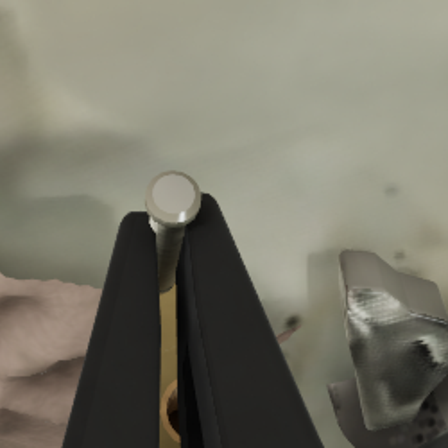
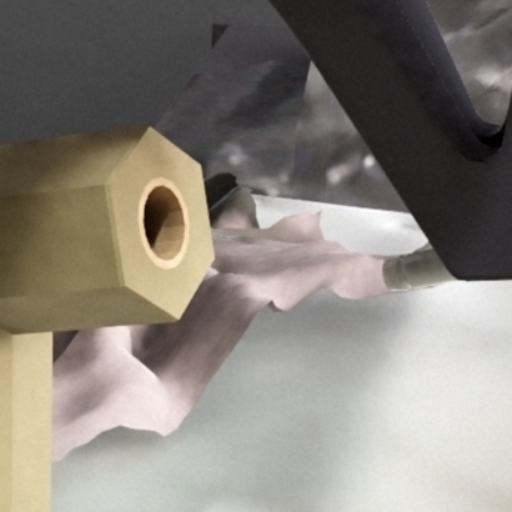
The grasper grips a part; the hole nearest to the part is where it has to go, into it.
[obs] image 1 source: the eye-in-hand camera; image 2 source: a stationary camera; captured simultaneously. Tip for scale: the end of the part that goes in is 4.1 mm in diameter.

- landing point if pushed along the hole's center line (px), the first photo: [150, 340]
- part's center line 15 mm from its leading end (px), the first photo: [165, 243]
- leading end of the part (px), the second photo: [389, 275]
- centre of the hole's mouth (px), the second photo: [164, 223]
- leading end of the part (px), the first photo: [159, 281]
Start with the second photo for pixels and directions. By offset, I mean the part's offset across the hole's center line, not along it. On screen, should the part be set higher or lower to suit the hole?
higher
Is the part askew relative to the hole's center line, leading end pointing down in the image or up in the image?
down
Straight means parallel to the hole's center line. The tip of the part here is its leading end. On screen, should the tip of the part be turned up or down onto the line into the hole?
up
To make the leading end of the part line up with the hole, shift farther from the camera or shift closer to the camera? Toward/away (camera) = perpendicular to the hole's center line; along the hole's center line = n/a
closer
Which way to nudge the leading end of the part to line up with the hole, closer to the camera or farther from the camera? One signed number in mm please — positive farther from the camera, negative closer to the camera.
-9.2
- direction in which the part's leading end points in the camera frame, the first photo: [-0.07, 0.47, 0.88]
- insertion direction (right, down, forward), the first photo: [-0.08, 0.55, 0.83]
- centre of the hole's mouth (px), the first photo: [196, 409]
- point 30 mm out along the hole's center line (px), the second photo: [390, 198]
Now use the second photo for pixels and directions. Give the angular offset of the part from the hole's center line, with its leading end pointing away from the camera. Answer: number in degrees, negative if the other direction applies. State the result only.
+1
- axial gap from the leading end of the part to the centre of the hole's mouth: 24.3 mm
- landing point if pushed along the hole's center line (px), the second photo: [211, 291]
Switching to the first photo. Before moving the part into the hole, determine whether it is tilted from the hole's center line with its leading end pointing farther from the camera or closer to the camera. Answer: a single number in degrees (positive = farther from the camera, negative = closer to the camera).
+5
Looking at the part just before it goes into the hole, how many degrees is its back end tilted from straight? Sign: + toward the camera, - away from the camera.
+5°
